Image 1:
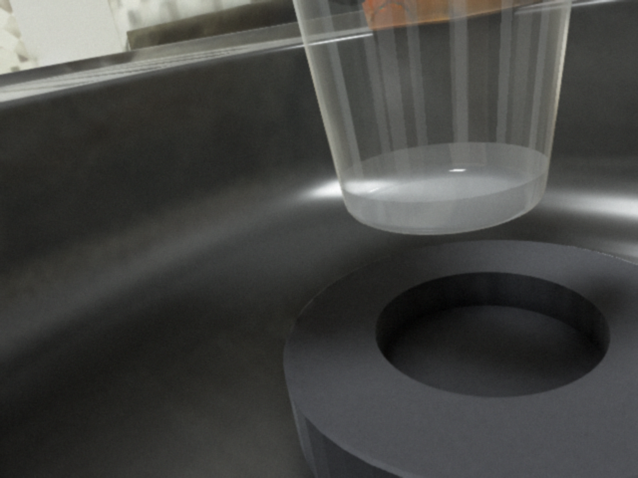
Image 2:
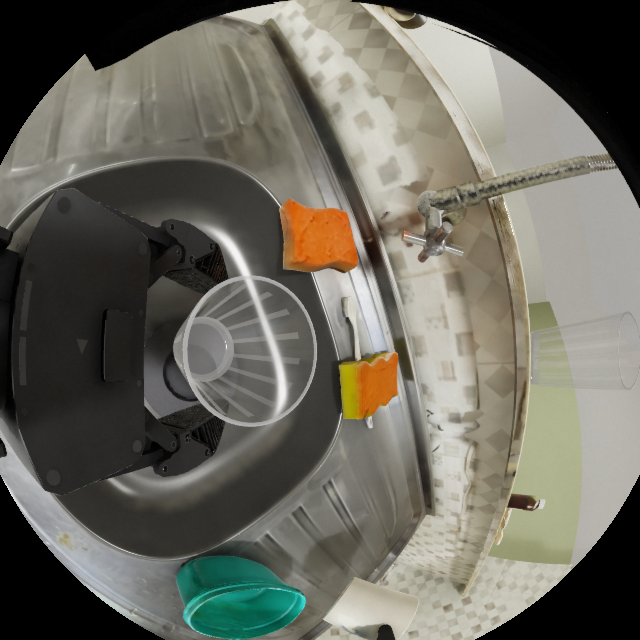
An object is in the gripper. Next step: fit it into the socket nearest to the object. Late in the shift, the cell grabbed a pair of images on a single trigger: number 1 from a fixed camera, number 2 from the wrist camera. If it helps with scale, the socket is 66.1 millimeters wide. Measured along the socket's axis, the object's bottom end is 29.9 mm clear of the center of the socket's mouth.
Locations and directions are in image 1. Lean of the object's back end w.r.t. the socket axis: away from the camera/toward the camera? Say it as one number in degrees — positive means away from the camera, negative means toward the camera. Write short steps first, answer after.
If it were straight, the object would be seen about 70° from end-on
It's seen about 71° from end-on
Its back end leans 71 - 70 = 1° away from the camera, so its leading end points toward the camera
Answer: +1
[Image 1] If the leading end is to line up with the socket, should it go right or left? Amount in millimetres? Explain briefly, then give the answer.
Leading end at [441, 201], socket at [484, 323]
Gap along the axis ≈ 29.9 mm
Pushed straight in, it lands at [447, 281]
Its miss has a component of 34.2 px left
Scale that way ≈ 3.18 px/mm
Offset = 34.2 / 3.18 = 10.8 mm
Answer: Right, 10.8 mm
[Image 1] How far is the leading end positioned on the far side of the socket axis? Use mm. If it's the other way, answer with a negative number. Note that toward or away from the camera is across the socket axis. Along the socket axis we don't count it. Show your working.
Image 1: leading end at [441, 201], socket at [484, 323]
Image 2: leading end at [201, 349], socket at [190, 373]
Let g be the gap along the axis, d the offset away from image 1's camera, and s the offset to the right in image 1
s ≈ -10.8 mm
In image 1 it looks 39.5 mm out along the axis: 0.84 g + 0.54 d + 0.02 s = 39.5
In image 2 it looks -28.0 mm across the axis (down is positive): -0.99 d + 0.11 s = -28.0
Solving: g = 29.9 mm, d = 27.1 mm
Answer: +27.1
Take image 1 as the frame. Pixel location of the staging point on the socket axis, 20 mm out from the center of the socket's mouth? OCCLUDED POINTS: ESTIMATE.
[481, 263]
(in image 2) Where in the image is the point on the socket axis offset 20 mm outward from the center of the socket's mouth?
[194, 375]
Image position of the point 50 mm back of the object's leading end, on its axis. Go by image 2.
[216, 349]
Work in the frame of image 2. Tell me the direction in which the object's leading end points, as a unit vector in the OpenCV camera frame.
[-0.68, 0.09, 0.73]
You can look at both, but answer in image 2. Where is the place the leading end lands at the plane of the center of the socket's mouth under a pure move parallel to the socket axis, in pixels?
[195, 348]
